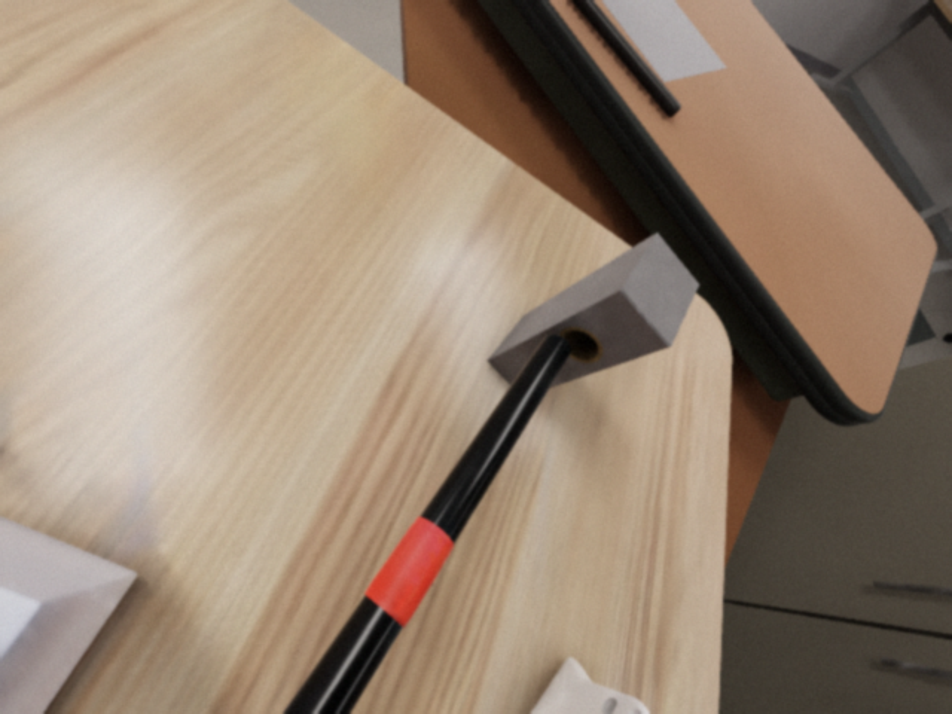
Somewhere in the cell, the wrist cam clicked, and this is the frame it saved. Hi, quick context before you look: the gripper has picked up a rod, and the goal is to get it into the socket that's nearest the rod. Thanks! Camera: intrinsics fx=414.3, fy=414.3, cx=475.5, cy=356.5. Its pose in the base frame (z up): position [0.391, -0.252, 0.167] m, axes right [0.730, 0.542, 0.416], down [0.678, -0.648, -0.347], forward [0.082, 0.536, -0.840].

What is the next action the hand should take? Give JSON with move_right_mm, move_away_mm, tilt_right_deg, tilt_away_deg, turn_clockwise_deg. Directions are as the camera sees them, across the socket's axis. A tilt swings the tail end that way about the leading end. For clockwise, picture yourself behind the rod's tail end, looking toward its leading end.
{"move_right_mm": 6.9, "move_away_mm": -0.1, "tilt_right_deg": -1, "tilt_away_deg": 3, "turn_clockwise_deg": 0}

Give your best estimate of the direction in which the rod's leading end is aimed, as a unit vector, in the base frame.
[0.00, 1.00, -0.06]

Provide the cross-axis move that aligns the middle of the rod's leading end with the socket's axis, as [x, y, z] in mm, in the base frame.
[6.6, 0.0, 2.2]

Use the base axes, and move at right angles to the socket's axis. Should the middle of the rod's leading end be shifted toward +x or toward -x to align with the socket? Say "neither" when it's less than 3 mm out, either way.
+x
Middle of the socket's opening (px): [580, 345]
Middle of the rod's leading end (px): [557, 344]
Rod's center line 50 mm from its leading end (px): [491, 446]
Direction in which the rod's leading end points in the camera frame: [0.52, -0.63, 0.58]
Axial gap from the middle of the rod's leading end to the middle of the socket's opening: 5.5 mm
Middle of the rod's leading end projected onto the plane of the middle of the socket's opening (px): [564, 335]
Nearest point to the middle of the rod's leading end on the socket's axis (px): [573, 354]
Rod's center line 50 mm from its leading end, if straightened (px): [486, 447]
